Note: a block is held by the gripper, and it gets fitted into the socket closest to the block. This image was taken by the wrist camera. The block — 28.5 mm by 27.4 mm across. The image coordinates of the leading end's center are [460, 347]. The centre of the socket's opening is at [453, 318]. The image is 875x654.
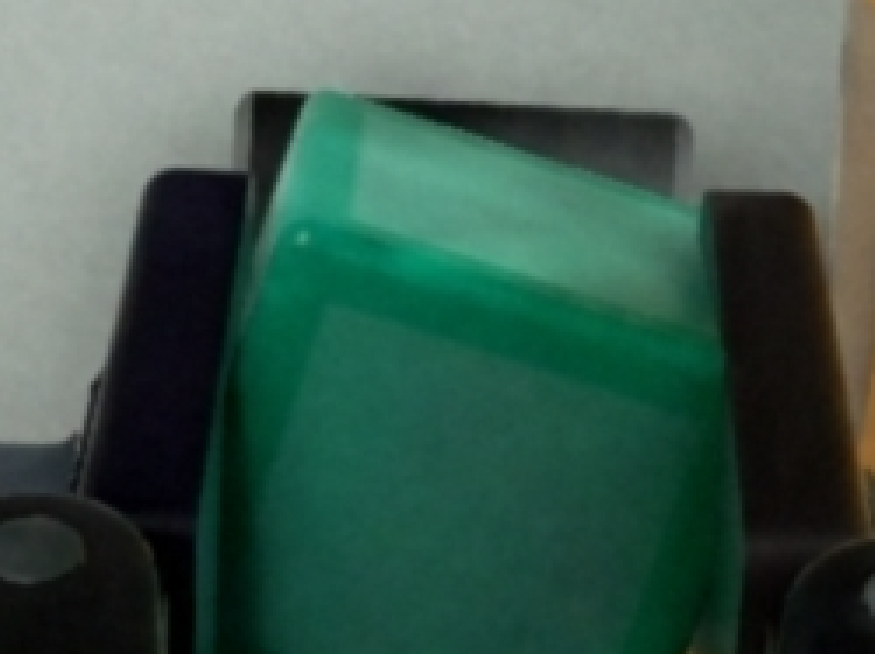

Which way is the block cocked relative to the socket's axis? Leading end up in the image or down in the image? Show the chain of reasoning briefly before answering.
Leading end at [460, 347]
20 mm back along its center line: [459, 465]
If it were straight, that would be at [457, 429]
The difference has a component of 36.4 px down in the image
At about 17.23 px/mm, that's 36.4 / 17.23 = 2.1 mm
Its back end leans asin(2.1 / 20) = 6° that way, so its leading end points up in the image
Answer: Up
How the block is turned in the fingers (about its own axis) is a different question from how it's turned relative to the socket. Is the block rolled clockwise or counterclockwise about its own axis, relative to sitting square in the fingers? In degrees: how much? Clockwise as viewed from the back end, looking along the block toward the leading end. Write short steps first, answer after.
Across its leading end, its midline runs from [245, 278] to [675, 416]
Square in the fingers, that would run from [234, 334] to [687, 360]
So it's rolled about 15° clockwise
Answer: Clockwise, 15°
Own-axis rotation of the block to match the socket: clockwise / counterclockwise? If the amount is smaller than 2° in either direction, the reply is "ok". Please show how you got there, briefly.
Across its leading end, its midline runs from [245, 278] to [675, 416]
Matched to the socket, that would run from [234, 335] to [687, 360]
So it's rolled about 15° clockwise
Answer: Counterclockwise
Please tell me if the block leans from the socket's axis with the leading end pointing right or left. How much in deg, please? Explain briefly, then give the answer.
Leading end at [460, 347]
20 mm back along its center line: [459, 465]
If it were straight, that would be at [457, 429]
The difference has a component of 1.7 px right
At about 17.63 px/mm, that's 1.7 / 17.63 = 0.1 mm
Its back end leans asin(0.1 / 20) = 0° that way
Answer: 0°
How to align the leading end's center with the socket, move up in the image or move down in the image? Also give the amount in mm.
Down, 0.1 mm
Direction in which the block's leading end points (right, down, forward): [0.03, -0.21, 0.98]
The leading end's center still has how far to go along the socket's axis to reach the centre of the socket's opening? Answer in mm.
Unclear when looking along the axis: about 0 to 12 mm. A side view would settle it.
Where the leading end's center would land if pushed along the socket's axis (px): [461, 317]
